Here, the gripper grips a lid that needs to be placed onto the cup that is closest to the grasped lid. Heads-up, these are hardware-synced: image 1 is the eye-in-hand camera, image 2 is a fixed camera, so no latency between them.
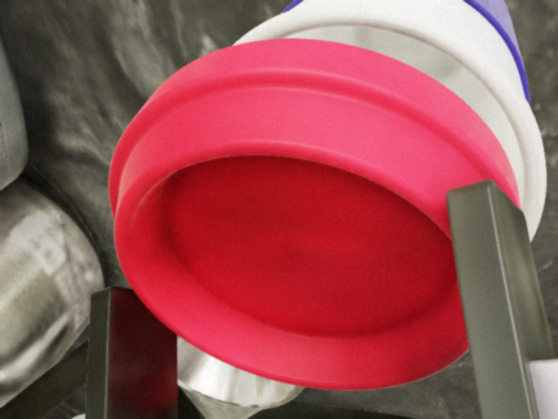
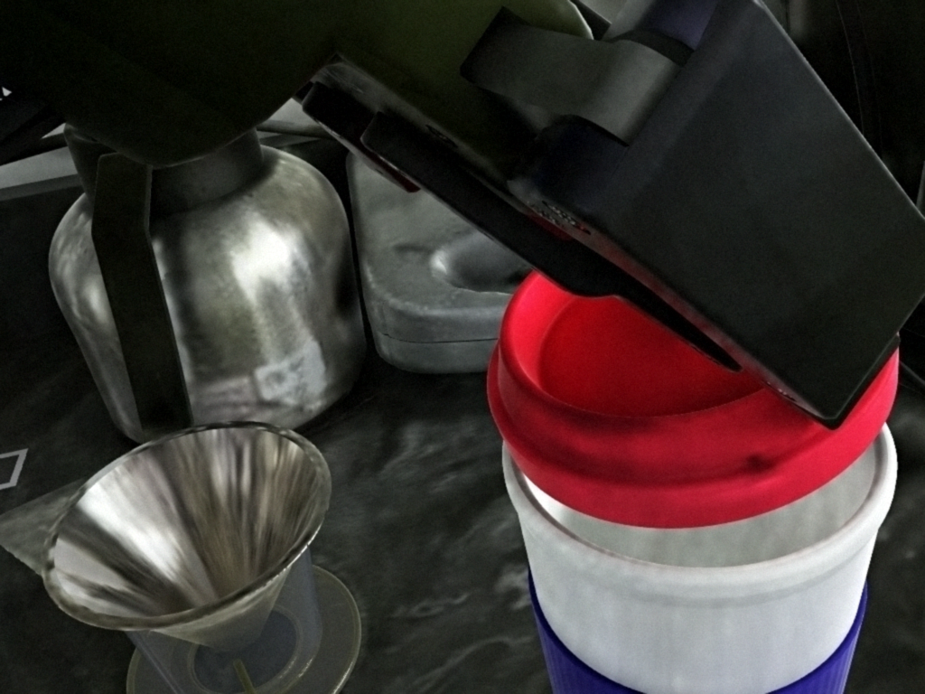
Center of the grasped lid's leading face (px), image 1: (312, 215)
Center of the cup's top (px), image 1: (348, 191)
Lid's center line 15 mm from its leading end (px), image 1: (299, 263)
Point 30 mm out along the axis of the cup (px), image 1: (318, 266)
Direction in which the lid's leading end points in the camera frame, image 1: [0.23, -0.69, 0.69]
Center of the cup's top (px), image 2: (689, 434)
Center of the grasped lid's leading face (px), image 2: (685, 375)
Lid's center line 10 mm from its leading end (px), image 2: (678, 343)
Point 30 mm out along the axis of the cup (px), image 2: (689, 328)
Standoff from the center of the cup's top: 12.8 mm
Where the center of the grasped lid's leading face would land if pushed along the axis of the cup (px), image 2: (685, 418)
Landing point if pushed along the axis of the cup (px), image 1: (325, 186)
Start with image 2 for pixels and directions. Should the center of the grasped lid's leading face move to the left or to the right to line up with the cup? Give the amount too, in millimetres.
Right, 0.9 mm
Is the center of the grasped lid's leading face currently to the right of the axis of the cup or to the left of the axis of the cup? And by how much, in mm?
Left, 0.9 mm
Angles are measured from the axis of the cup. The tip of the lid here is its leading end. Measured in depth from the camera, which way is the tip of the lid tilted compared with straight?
Away from the camera
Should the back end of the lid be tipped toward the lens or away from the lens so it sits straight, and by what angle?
Away from the lens, 6.2°
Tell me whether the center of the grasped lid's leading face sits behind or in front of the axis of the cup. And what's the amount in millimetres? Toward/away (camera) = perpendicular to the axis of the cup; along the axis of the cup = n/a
Behind, 6.0 mm
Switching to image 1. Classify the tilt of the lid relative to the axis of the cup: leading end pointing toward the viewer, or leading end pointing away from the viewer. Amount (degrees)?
Toward, 8.3 deg
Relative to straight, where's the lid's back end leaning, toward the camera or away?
It's leaning away from the camera.
